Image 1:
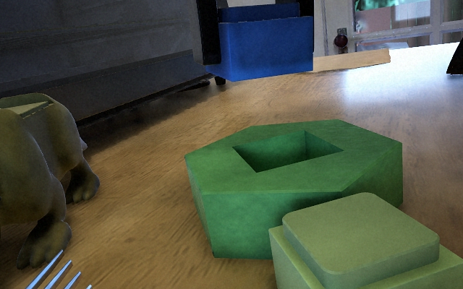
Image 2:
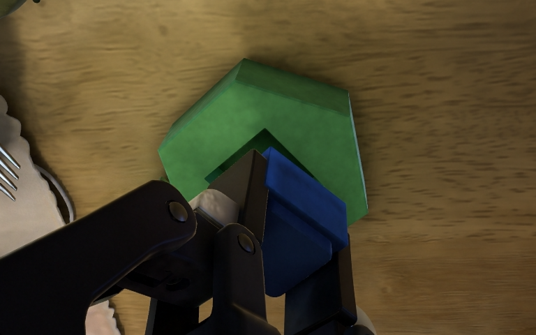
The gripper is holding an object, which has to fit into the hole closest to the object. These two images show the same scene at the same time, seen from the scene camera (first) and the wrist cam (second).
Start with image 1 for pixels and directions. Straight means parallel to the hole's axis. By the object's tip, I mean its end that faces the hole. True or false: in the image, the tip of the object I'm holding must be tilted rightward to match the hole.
True
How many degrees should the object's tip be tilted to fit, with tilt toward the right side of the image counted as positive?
5°
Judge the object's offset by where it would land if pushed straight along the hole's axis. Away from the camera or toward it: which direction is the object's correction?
Toward the camera.
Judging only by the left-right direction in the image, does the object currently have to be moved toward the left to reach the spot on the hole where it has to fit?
No
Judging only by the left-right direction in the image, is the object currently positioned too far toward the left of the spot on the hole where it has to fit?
Yes
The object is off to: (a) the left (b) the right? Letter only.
a
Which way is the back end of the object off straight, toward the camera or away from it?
Toward the camera, by 2°.
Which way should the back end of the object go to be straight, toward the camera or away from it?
Away from the camera, by 2°.
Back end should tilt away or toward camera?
away
